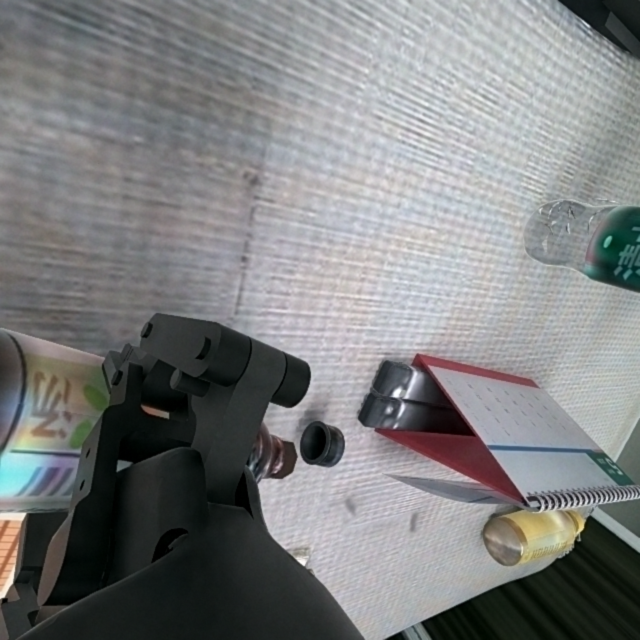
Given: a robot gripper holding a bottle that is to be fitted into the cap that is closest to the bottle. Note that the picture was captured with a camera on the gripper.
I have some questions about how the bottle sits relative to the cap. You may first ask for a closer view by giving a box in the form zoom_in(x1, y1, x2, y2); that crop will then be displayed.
zoom_in(200, 400, 340, 540)
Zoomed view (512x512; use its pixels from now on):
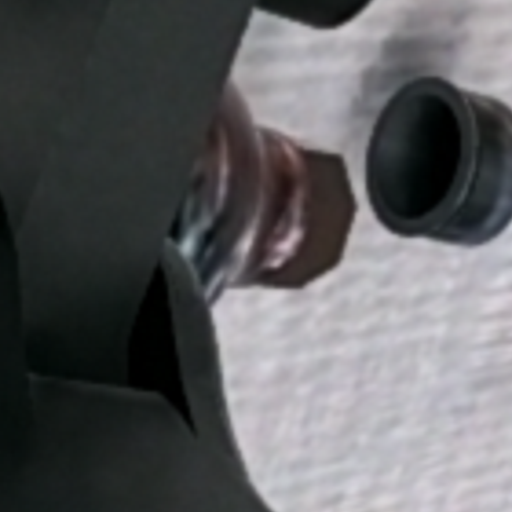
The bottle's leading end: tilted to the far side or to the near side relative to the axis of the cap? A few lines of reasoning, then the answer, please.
Leading end at (302, 213)
20 mm back along its center line: (222, 201)
If it were straight, that would be at (212, 192)
The difference has a component of 11.1 px to the near side
At about 3.44 px/mm, that's 11.1 / 3.44 = 3.2 mm
Its tail end leans asin(3.2 / 20) = 9° that way, so its leading end points to the far side
Answer: far side
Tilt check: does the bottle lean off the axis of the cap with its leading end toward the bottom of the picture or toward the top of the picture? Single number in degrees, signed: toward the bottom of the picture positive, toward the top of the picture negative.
-3
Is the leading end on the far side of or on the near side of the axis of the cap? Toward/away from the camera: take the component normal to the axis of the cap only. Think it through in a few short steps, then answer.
Leading end at (302, 213), cap at (417, 155)
Gap along the axis ≈ 32.2 mm
Pushed straight in, it lands at (432, 241)
Its miss has a component of 33.6 px to the near side
Scale that way ≈ 3.5 px/mm
Offset = 33.6 / 3.5 = 9.6 mm
Answer: near side
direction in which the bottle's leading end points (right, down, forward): [0.60, 0.35, 0.72]
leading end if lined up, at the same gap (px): (292, 121)
